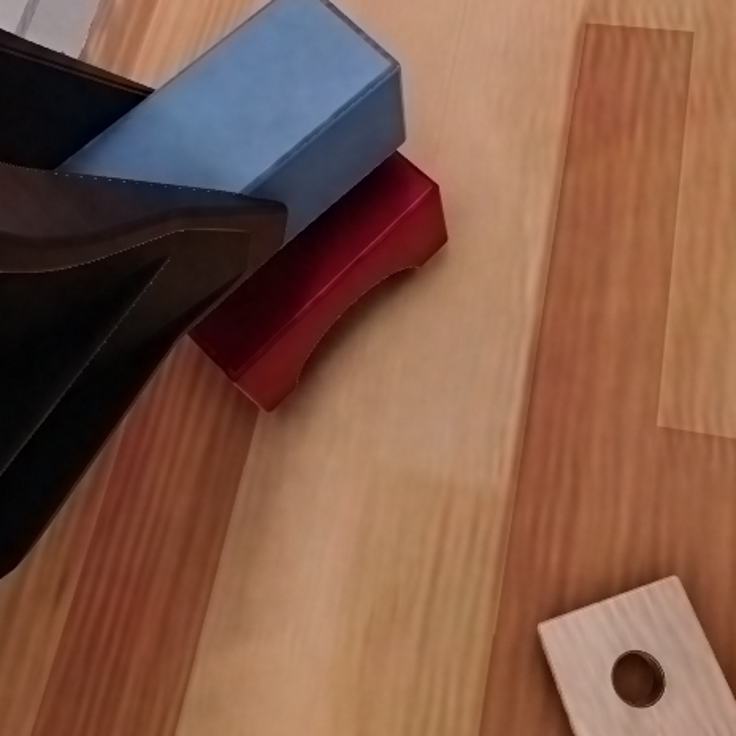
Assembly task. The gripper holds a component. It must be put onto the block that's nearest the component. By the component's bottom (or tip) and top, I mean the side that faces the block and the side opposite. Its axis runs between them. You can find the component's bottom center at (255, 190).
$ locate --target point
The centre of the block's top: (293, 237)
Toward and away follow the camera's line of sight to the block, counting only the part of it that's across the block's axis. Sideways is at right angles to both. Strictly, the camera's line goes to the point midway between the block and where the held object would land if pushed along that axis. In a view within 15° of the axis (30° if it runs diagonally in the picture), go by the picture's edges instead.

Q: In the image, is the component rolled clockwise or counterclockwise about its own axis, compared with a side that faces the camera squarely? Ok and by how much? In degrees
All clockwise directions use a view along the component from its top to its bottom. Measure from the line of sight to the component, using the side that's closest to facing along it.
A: Counterclockwise, 17.2°
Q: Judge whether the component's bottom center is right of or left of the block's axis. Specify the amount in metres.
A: Left, 0.0019 m
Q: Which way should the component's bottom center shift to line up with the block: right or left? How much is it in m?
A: Right, 0.0019 m
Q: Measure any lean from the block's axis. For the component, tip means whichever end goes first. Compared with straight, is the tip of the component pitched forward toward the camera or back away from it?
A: The tip is pitched back away from the camera.
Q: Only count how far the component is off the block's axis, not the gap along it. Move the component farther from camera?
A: No
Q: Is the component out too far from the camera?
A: Yes
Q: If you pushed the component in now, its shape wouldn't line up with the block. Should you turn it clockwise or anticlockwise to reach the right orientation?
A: Turn it anticlockwise.
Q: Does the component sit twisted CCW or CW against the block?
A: It sits twisted 1.6° CW.
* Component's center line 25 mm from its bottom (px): (227, 128)
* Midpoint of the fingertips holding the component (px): (229, 166)
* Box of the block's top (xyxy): [144, 106, 442, 383]
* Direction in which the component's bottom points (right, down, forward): [0.07, 0.36, 0.93]
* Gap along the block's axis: 0.0128 m
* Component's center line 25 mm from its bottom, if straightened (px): (218, 125)
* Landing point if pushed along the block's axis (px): (271, 217)
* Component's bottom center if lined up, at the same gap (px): (278, 211)
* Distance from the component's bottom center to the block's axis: 0.0071 m
